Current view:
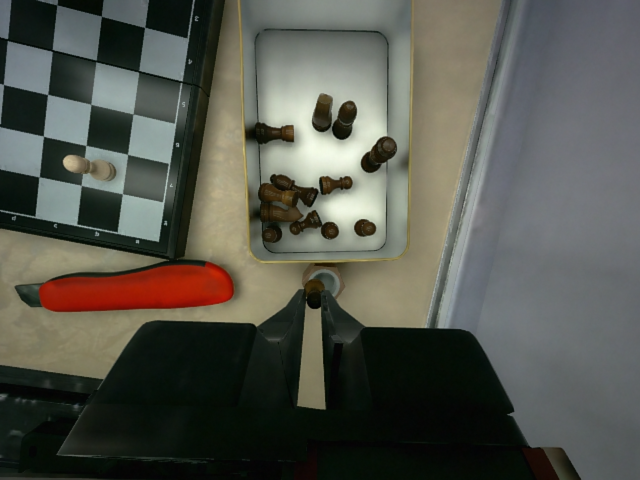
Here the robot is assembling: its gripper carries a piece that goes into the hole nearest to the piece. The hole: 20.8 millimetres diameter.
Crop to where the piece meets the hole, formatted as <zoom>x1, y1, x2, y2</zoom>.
<zoom>270, 240, 370, 340</zoom>
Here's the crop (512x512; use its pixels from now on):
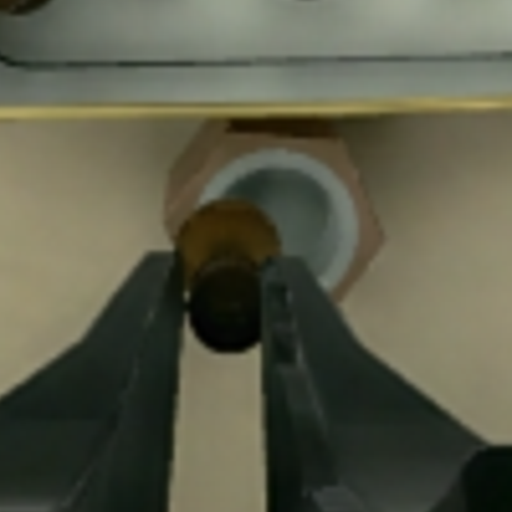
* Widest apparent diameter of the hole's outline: 133 px
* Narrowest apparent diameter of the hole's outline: 128 px
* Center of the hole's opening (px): (275, 231)
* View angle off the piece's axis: 21°
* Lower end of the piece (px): (228, 244)
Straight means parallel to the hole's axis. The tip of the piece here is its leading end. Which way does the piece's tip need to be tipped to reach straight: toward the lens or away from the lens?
Away from the lens, by 3°.
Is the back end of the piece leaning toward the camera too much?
No
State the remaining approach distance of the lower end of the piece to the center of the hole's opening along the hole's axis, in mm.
Unclear from this far: roughly 0 to 18 mm. A closer look would help.
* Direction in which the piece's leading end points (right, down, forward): [-0.04, -0.14, 0.99]
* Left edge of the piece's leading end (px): (176, 251)
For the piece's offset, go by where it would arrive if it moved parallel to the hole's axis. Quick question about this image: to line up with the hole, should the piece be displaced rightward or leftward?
It should be displaced rightward.
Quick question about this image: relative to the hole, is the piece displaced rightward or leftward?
It's displaced leftward.
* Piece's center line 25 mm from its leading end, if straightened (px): (231, 303)
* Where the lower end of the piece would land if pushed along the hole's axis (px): (227, 237)
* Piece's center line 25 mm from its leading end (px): (230, 313)
